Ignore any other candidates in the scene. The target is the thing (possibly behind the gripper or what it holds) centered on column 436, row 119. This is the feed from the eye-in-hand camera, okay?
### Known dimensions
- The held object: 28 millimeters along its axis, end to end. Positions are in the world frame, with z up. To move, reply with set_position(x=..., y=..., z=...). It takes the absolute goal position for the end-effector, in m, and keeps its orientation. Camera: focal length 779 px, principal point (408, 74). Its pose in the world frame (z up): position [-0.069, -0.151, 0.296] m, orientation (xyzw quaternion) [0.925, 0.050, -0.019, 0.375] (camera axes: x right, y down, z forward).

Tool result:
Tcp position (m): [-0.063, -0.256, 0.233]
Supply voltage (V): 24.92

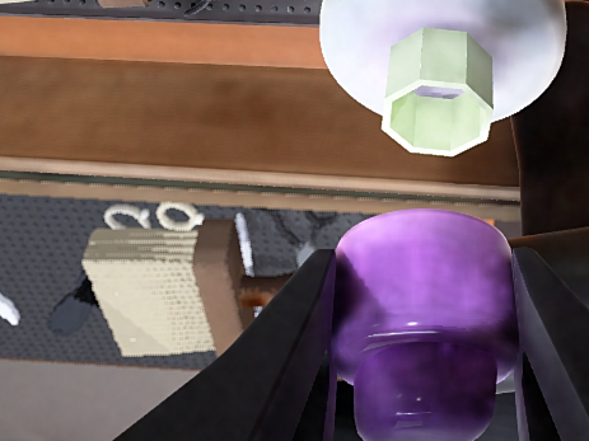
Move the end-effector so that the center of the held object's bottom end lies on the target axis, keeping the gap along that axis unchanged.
set_position(x=-0.062, y=-0.262, z=0.233)
